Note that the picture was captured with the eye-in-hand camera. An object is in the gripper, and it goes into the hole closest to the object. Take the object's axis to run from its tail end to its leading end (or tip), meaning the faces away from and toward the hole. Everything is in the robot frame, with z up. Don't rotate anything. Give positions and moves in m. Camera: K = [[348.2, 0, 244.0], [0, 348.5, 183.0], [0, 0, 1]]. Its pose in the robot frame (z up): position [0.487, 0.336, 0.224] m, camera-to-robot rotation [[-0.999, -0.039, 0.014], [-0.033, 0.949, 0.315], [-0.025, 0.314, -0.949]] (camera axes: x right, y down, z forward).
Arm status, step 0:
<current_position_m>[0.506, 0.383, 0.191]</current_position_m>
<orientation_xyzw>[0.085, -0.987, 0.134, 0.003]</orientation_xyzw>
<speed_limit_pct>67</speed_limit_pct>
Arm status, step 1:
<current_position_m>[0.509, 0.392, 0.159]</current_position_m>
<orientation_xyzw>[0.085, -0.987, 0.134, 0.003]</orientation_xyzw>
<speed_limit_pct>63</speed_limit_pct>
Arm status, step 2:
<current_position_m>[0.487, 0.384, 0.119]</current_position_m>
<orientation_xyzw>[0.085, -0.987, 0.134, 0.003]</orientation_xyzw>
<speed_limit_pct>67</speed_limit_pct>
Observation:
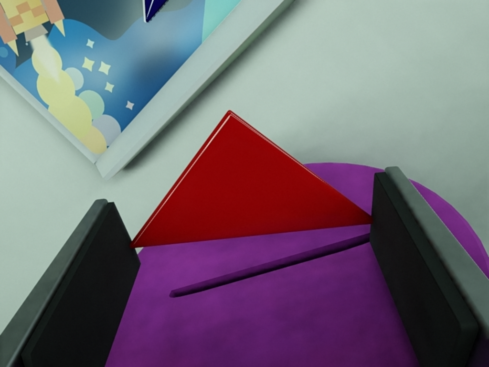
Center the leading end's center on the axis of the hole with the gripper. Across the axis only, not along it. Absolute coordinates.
[0.487, 0.382, 0.111]
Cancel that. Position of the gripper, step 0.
[0.506, 0.383, 0.191]
